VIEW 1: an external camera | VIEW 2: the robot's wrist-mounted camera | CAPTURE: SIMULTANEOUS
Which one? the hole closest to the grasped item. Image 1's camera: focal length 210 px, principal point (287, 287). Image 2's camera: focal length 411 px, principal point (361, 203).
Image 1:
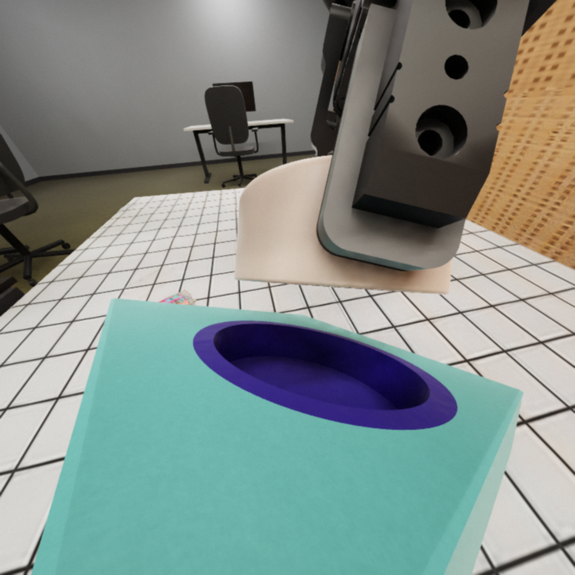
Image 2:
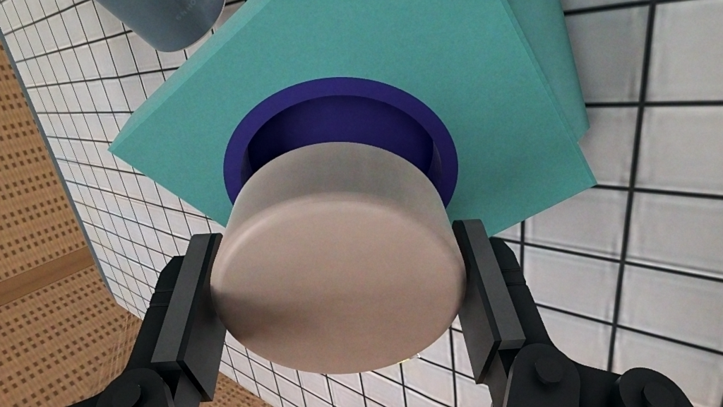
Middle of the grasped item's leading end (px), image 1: (330, 286)
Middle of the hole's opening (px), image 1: (314, 349)
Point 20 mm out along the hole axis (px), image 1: (325, 292)
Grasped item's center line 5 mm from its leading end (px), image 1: (331, 272)
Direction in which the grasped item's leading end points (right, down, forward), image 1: [-0.07, 1.00, 0.02]
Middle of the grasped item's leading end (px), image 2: (340, 236)
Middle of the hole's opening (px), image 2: (342, 185)
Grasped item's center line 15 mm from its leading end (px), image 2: (340, 272)
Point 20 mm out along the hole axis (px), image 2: (344, 228)
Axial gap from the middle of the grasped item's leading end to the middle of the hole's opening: 22.4 mm
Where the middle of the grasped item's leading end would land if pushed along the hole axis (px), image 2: (339, 188)
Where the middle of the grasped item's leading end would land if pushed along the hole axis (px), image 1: (318, 351)
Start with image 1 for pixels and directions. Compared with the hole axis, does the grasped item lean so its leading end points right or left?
Right
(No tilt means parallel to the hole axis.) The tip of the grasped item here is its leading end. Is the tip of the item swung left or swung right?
It's swung right.
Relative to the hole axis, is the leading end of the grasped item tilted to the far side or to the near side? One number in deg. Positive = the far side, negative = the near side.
+2
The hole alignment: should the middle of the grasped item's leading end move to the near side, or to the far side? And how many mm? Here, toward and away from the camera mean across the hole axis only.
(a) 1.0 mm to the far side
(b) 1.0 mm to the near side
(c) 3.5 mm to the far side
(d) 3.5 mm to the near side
a
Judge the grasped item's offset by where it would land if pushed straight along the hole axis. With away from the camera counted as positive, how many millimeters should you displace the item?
1.0 mm
